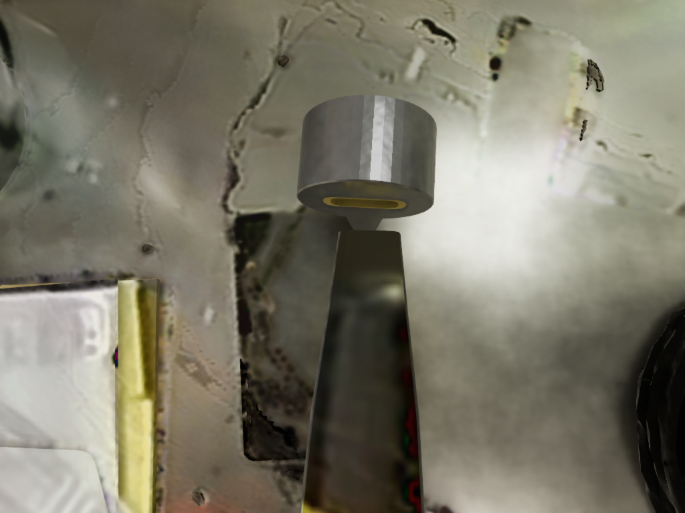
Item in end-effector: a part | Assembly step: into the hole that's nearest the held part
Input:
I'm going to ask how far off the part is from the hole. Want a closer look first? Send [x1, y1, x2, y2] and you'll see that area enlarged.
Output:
[150, 130, 520, 500]
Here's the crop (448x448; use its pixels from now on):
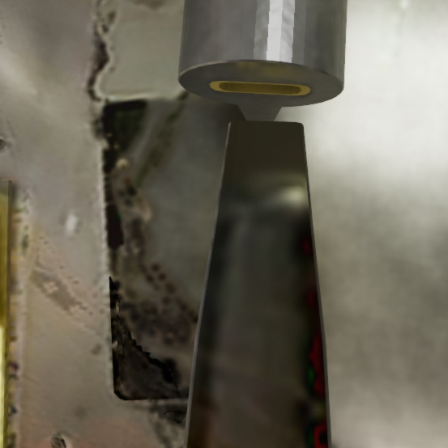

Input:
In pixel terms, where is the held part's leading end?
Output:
(265, 125)

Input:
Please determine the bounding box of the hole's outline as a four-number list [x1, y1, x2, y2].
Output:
[218, 82, 301, 94]

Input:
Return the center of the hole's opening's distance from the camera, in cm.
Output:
17.3 cm

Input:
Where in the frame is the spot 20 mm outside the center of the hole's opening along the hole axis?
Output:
(256, 139)

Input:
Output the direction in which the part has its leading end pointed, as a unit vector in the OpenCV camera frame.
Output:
[0.05, -0.96, 0.27]

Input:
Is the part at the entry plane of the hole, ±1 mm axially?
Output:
no

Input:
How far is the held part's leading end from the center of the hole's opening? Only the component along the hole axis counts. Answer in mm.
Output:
15.0 mm

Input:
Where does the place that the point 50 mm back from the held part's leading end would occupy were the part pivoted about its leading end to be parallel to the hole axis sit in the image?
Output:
(257, 261)

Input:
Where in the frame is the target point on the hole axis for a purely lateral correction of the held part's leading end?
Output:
(257, 126)

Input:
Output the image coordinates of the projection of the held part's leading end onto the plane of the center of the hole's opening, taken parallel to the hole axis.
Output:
(268, 86)

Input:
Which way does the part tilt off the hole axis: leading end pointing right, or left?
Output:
left

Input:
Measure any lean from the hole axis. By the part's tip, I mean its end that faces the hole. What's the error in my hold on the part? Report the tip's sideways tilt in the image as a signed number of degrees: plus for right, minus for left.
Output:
-2°

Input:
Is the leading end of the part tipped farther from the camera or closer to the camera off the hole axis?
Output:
farther

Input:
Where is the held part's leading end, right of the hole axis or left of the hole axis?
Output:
right

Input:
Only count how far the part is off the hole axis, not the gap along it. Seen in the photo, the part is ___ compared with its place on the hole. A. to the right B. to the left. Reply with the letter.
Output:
A

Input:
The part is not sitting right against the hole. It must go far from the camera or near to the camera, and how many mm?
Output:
Far from the camera, by 2.8 mm.

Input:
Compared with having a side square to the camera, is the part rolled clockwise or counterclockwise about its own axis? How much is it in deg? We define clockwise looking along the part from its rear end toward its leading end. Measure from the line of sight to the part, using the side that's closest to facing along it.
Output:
clockwise, 1 degree
